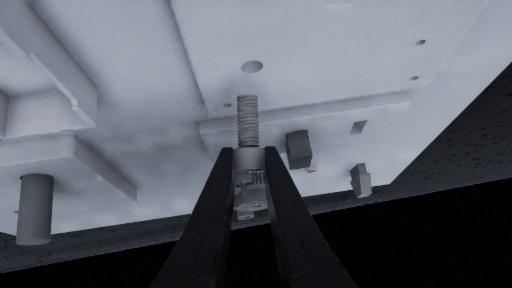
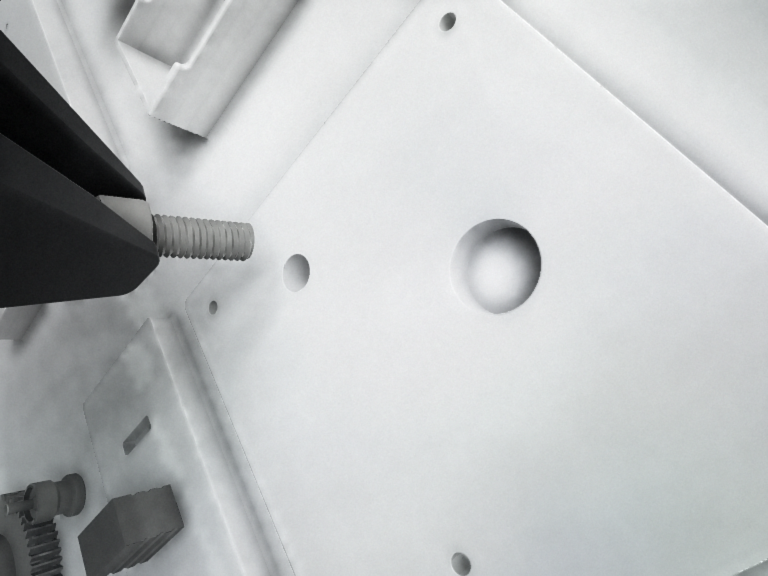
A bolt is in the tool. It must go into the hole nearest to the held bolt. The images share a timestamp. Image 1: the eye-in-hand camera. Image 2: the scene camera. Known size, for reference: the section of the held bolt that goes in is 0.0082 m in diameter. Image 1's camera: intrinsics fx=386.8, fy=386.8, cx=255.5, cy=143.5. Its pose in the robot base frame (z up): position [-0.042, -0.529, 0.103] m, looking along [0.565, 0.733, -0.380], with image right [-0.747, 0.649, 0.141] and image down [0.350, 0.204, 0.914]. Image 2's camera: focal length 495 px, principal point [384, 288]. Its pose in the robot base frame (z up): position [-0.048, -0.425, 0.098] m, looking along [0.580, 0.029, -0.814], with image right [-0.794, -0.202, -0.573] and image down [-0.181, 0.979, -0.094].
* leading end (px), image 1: [247, 96]
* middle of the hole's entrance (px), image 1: [251, 67]
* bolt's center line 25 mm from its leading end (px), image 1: [249, 161]
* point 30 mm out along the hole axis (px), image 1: [262, 134]
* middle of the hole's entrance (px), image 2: [295, 272]
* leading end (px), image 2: [246, 242]
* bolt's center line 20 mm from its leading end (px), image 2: [145, 234]
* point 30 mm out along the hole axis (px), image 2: [180, 253]
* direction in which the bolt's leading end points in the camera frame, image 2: [0.78, 0.01, 0.63]
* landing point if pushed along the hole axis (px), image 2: [296, 252]
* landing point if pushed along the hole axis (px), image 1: [242, 64]
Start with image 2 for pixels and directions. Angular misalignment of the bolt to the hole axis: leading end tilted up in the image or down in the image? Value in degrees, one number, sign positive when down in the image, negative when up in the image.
-7
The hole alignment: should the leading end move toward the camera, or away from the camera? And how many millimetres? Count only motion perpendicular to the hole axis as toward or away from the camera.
toward, 0.8 mm
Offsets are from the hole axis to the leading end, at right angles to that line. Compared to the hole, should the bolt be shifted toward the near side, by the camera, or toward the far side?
Toward the near side, 0.8 mm.
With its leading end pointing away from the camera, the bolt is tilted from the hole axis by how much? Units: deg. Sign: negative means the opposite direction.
-15
